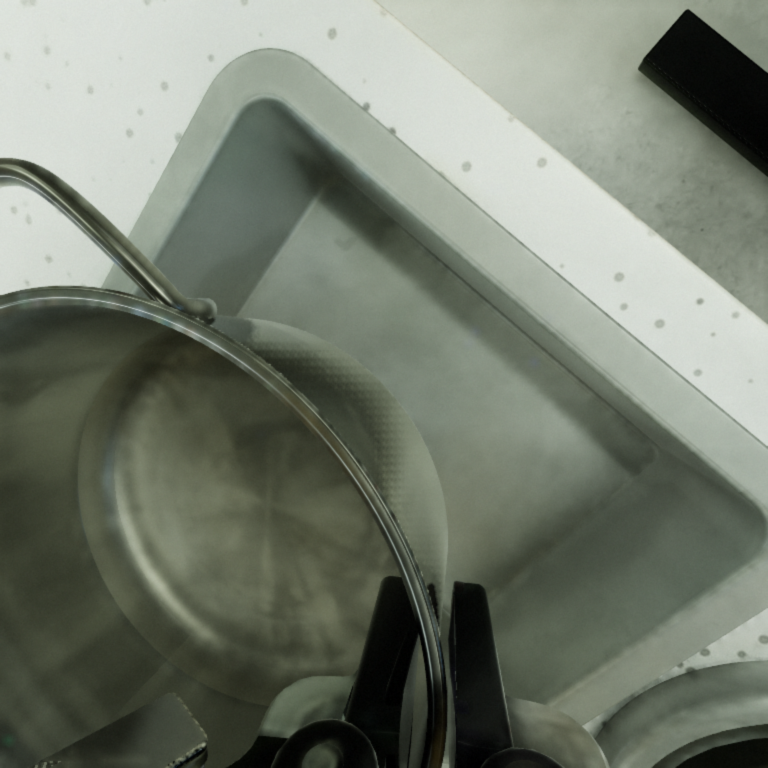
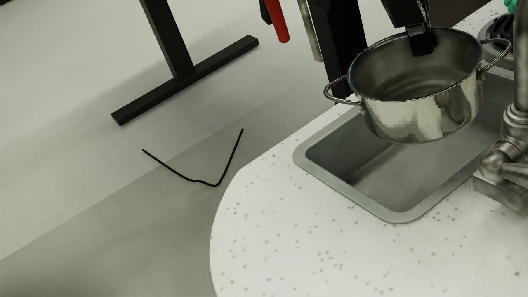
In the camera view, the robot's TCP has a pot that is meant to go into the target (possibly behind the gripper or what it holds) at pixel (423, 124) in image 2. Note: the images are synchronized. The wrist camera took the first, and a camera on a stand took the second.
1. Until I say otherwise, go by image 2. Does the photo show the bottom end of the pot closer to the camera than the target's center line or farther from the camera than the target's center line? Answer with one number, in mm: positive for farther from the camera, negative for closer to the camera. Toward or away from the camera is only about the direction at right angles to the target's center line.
-21.7
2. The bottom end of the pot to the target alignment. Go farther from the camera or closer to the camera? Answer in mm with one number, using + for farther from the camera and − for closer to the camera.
21.7
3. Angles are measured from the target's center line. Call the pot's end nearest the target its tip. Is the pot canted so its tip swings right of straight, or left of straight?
Right
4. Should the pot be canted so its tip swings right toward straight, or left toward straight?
Left
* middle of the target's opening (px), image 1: (360, 458)
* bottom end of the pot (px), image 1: (268, 502)
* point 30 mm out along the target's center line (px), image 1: (331, 491)
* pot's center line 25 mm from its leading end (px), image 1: (220, 541)
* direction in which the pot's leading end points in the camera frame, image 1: [0.26, -0.16, 0.95]
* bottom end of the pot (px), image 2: (423, 112)
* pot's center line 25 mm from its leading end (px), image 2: (418, 92)
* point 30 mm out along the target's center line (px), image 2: (419, 102)
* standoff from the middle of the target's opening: 31.7 mm
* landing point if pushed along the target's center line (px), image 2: (427, 136)
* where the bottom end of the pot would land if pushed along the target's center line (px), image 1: (308, 466)
